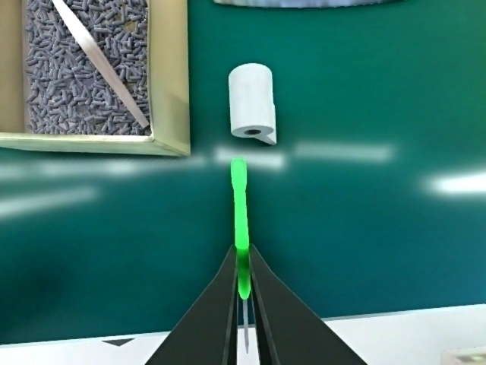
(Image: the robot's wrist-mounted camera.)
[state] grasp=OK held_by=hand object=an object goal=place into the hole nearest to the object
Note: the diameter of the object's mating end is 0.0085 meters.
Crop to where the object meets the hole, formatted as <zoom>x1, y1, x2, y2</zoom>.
<zoom>200, 120, 300, 220</zoom>
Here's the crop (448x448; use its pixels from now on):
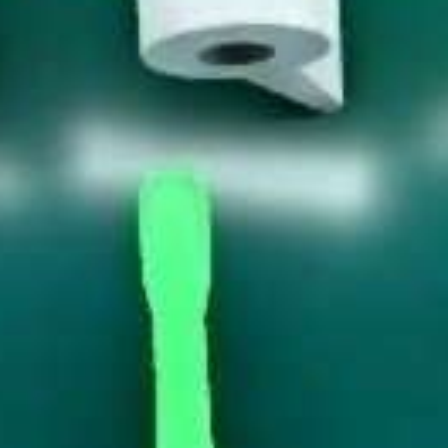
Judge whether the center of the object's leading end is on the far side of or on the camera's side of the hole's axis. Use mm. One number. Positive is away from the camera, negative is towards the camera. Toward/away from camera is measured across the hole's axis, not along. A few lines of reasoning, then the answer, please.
Leading end at [171, 172], hole at [236, 54]
Gap along the axis ≈ 12.7 mm
Pushed straight in, it lands at [167, 69]
Its miss has a component of 11.0 px away from the camera
Scale that way ≈ 2.26 px/mm
Offset = 11.0 / 2.26 = 4.9 mm
Final answer: 4.9
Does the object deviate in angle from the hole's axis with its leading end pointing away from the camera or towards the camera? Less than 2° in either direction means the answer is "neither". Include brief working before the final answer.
If it were straight, the object would be seen about 83° from end-on
It's seen about 91° from end-on
Its back end leans 91 - 83 = 8° away from the camera, so its leading end points towards the camera
Final answer: Towards
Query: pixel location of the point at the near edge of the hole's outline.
[237, 42]
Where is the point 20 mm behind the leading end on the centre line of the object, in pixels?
[179, 329]
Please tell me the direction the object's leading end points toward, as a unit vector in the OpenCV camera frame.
[-0.04, -0.99, -0.16]
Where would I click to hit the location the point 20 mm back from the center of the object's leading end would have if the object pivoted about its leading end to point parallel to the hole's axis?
[179, 332]
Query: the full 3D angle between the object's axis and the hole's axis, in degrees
8
